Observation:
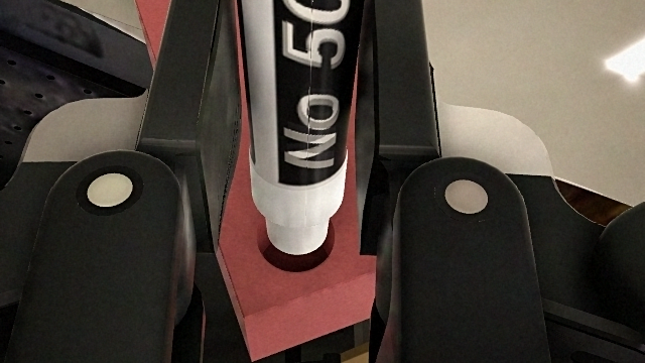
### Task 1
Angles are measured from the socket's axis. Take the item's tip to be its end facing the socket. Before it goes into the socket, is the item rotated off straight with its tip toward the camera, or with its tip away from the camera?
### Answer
It's rotated with its tip toward the camera.

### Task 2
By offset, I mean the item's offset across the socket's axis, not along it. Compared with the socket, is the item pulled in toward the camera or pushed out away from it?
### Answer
Pulled in

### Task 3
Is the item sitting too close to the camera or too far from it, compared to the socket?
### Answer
Too close

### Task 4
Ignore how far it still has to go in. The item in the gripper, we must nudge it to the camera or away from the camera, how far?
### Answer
Away from the camera, 7.5 mm.
